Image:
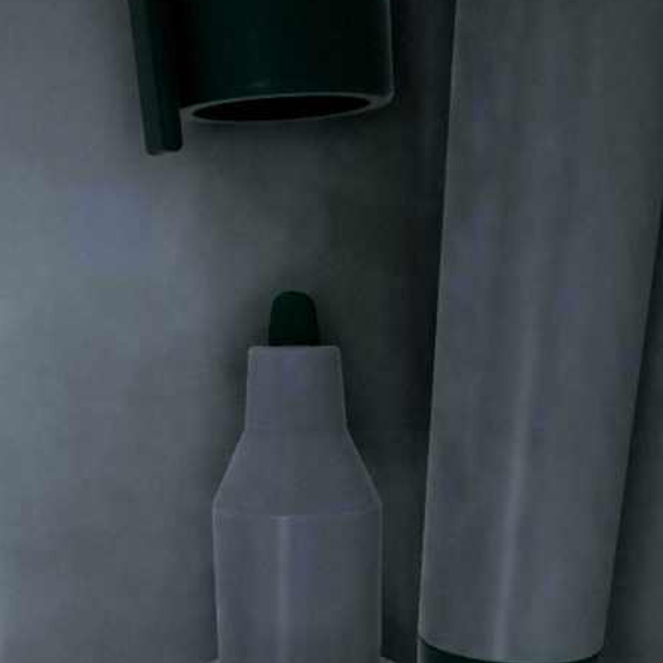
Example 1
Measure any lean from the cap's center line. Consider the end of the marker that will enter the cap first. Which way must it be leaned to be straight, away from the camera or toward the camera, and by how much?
Toward the camera, 4.9°
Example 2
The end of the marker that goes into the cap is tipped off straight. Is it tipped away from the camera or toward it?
away
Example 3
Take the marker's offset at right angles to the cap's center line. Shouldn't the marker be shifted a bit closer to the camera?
No
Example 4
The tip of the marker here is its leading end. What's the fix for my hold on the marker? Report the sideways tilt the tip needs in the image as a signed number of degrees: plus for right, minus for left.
-3.7°
